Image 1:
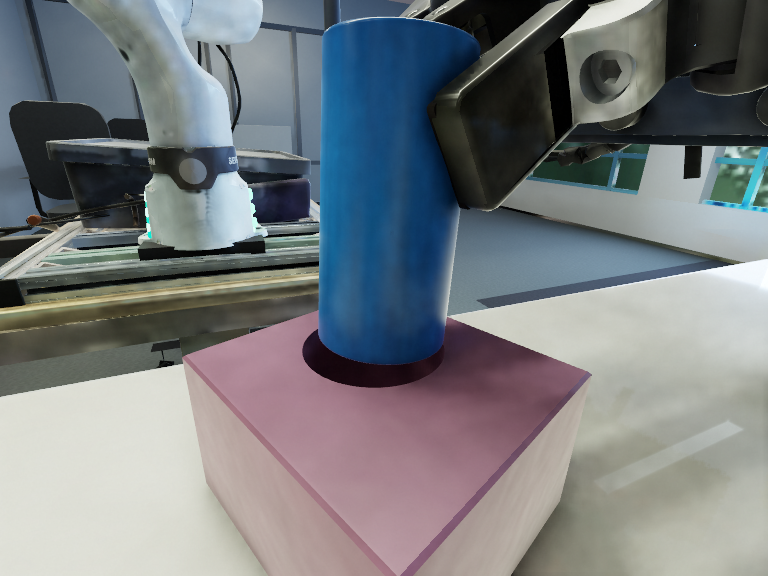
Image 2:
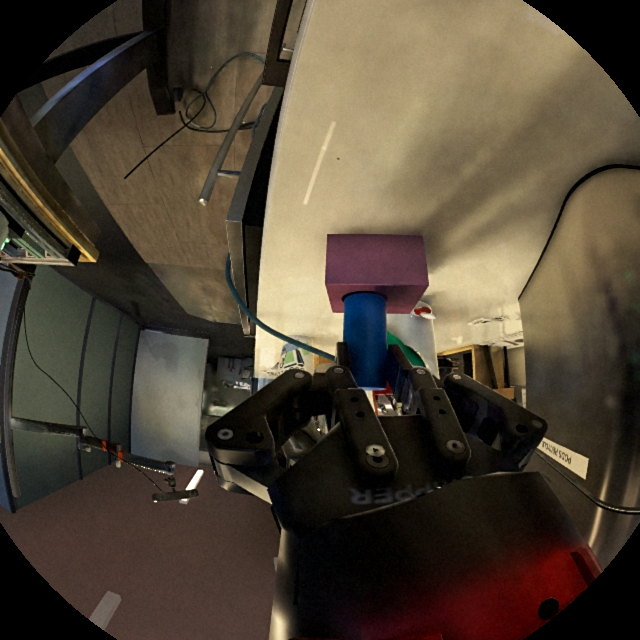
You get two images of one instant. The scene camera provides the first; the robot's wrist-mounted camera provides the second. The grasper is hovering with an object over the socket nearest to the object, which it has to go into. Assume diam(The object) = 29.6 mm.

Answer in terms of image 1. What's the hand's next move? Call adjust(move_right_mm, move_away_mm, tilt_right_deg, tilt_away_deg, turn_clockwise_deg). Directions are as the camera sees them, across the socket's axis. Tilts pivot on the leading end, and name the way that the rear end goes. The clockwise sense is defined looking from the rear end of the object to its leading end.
adjust(-1.7, -1.4, -3, -3, 0)
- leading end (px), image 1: (381, 334)
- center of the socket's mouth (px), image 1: (373, 345)
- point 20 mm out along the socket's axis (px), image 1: (374, 265)
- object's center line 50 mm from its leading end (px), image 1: (396, 105)
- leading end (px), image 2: (365, 301)
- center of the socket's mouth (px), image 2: (364, 299)
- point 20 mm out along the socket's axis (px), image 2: (364, 326)
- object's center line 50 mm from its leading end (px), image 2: (364, 372)
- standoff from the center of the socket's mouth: 2 mm
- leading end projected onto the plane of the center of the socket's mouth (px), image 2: (365, 298)
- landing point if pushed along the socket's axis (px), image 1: (380, 342)
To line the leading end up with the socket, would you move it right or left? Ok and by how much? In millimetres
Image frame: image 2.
0 mm
